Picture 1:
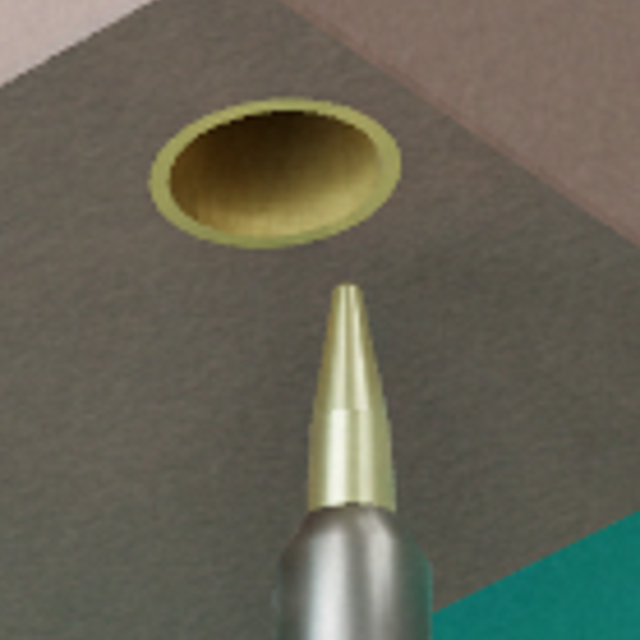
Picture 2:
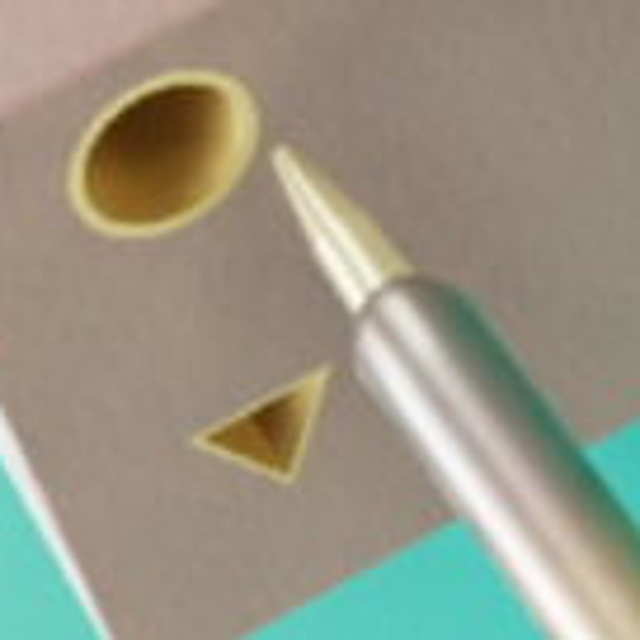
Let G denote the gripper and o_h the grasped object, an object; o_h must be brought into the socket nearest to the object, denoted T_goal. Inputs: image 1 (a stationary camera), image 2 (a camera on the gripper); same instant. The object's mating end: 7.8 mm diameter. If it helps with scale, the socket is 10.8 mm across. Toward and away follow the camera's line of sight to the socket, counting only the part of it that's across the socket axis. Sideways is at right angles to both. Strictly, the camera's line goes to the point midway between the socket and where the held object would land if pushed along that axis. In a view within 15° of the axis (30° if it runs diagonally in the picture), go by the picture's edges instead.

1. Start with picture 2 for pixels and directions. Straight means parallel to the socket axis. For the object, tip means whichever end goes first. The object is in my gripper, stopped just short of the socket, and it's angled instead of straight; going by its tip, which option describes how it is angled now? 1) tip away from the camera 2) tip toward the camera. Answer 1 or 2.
2
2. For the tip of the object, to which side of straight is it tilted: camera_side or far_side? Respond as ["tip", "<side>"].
["tip", "camera_side"]
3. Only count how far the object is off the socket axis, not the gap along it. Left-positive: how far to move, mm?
5.9 mm
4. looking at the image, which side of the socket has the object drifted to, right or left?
right
